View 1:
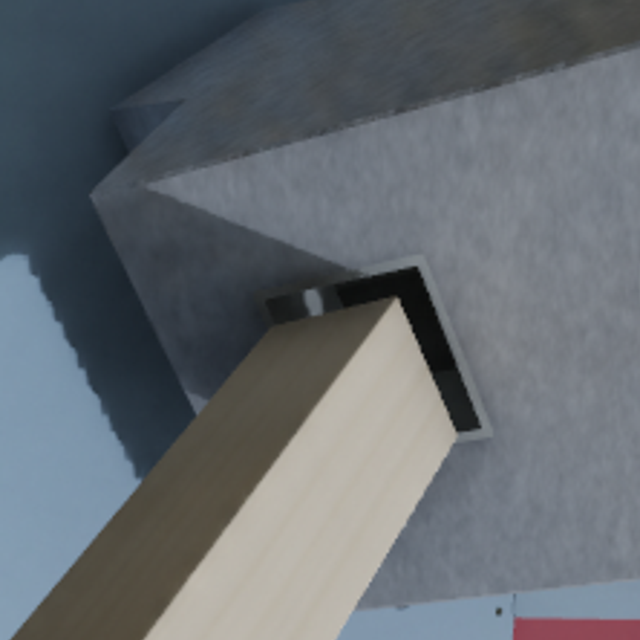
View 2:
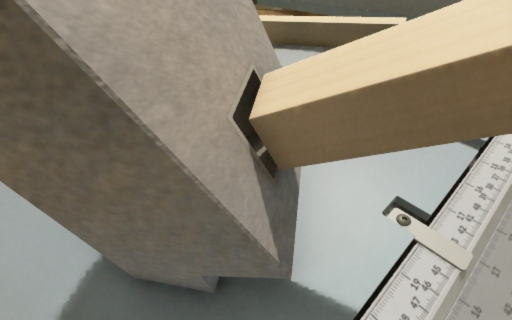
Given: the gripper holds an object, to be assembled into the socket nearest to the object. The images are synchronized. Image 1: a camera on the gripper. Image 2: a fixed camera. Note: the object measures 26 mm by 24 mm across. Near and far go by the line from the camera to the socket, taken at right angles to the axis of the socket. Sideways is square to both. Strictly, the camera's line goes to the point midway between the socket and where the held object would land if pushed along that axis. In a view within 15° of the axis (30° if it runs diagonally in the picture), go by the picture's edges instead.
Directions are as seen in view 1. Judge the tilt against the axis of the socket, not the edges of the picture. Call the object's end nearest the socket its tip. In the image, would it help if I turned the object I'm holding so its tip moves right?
No

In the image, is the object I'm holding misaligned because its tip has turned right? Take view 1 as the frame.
Yes

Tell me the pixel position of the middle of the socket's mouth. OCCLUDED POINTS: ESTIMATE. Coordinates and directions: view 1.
(373, 364)

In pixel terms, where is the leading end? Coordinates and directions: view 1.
(364, 380)

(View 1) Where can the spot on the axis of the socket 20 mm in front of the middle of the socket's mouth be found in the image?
(331, 430)

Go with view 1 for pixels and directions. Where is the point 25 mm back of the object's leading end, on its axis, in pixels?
(305, 463)

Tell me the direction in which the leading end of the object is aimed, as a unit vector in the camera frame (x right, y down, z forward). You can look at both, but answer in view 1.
[0.38, -0.56, 0.74]

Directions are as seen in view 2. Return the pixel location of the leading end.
(271, 121)

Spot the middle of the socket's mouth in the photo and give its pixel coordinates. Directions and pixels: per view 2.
(263, 122)

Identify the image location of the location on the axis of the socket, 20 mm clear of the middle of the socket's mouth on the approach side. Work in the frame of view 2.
(319, 105)

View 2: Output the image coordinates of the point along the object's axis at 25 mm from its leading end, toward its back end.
(344, 102)

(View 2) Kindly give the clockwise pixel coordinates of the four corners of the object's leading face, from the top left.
(263, 74), (287, 123), (279, 170), (247, 119)

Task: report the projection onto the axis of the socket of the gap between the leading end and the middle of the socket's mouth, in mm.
2 mm

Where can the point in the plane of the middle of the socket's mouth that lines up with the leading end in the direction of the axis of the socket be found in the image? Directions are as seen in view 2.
(266, 123)

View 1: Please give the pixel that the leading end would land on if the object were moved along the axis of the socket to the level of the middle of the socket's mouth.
(368, 374)
